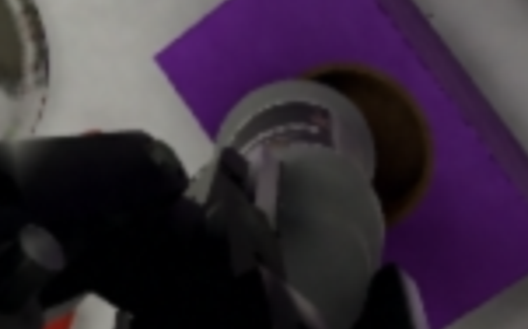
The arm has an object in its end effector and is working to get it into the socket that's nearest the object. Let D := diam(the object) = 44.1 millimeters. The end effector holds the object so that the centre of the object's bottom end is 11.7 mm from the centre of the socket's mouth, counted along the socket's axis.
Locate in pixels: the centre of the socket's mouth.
[347, 148]
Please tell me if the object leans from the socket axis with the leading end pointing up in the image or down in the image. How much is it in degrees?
0 degrees
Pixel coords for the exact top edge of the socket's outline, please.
[347, 70]
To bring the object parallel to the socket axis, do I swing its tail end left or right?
Left
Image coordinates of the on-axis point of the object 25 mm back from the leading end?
[295, 194]
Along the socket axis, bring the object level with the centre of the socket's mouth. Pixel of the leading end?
[306, 143]
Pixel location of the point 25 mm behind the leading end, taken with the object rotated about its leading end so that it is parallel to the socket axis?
[264, 193]
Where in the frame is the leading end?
[294, 157]
